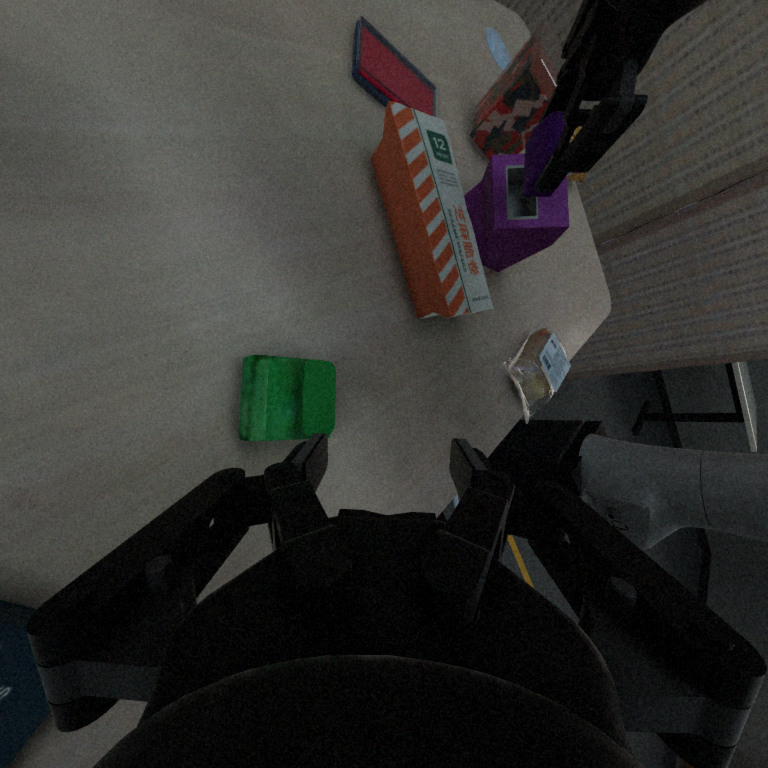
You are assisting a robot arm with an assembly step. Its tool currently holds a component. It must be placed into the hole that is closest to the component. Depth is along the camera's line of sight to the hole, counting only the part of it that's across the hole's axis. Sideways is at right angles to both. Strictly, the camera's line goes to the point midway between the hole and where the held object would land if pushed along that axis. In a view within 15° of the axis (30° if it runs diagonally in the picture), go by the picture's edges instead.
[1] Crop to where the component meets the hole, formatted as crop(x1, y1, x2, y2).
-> crop(420, 120, 590, 290)
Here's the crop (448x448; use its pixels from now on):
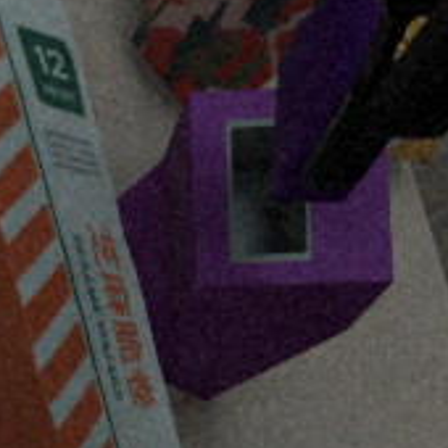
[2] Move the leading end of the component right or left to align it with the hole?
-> left
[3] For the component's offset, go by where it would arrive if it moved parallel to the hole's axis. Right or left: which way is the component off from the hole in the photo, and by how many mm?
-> Right, 4 mm
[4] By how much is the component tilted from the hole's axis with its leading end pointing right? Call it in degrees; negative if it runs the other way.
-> 2
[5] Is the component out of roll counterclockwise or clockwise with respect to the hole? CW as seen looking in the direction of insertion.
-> clockwise
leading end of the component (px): x=310, y=135
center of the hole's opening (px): x=268, y=189
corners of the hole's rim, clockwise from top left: x=230, y=127, x=302, y=124, x=308, y=252, x=234, y=255
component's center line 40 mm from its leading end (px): x=364, y=38
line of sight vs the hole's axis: 44°
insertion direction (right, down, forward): [0.06, 0.08, 0.99]
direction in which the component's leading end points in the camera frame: [0.08, 0.09, 0.99]
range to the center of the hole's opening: 44.3 cm
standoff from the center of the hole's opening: 34 mm
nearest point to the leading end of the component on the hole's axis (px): x=305, y=125
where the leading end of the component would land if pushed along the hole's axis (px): x=273, y=198
